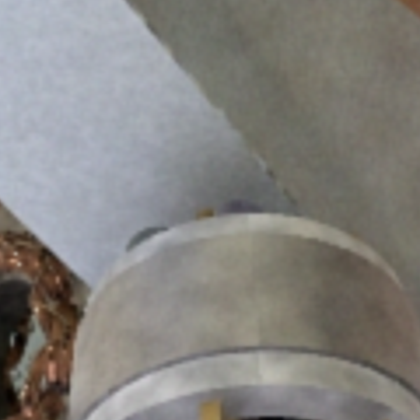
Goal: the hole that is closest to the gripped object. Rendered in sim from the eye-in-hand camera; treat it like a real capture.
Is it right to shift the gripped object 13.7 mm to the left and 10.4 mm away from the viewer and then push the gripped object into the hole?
No. Swing the gripped object's rear end 2° to the left, pivoting on its leading end. Then make that move, and slide it straight in.
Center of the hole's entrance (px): (161, 253)
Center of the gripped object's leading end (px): (239, 221)
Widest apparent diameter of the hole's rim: 71 px
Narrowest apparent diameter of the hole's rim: 52 px
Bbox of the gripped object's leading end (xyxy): [210, 199, 268, 243]
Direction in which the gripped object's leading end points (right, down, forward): [-0.04, -0.64, 0.77]
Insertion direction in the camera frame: [-0.01, -0.64, 0.77]
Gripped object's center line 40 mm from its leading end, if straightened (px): (241, 402)
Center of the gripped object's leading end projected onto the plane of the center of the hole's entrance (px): (239, 212)
